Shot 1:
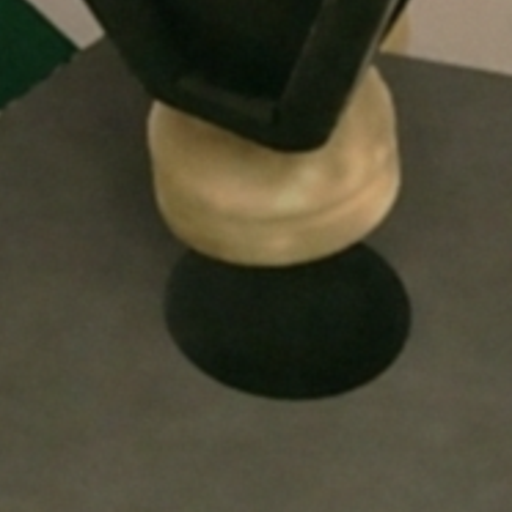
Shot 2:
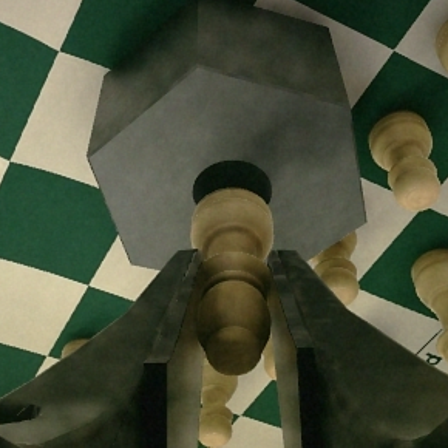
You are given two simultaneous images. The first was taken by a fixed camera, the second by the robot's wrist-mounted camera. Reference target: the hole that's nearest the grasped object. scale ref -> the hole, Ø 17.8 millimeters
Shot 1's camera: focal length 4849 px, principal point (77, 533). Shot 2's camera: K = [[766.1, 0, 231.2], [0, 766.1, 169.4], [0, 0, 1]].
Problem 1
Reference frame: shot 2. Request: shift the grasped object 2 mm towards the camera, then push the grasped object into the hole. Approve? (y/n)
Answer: No. That move goes the wrong way. Tilt the grasped object's rear end 9.6° away from the camera, pivoting on its leading end. Move the grasped object 2 mm away from the camera. Then guide it straight in.
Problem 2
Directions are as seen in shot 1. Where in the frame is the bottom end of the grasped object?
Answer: (277, 185)
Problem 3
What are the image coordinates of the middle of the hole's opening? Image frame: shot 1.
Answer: (287, 308)
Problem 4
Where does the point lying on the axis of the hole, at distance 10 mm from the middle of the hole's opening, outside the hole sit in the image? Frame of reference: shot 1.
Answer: (298, 211)
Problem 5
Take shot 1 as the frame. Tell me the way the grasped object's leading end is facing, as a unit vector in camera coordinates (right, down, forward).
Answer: [0.11, 0.68, 0.72]
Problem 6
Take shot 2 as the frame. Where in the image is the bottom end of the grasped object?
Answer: (232, 222)
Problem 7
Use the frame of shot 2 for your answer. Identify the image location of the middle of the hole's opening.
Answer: (232, 192)
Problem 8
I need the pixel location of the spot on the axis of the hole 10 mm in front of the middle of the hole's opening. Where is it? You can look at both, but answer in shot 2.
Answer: (233, 221)
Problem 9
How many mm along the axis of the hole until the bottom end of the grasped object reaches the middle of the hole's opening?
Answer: 12 mm
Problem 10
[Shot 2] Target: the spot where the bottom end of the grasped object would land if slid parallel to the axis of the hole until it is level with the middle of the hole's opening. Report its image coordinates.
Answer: (230, 186)
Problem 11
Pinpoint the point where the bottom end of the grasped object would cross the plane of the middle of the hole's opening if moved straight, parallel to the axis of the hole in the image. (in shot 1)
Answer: (263, 304)
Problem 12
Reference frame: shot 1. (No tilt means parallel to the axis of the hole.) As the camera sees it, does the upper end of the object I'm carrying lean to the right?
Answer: No
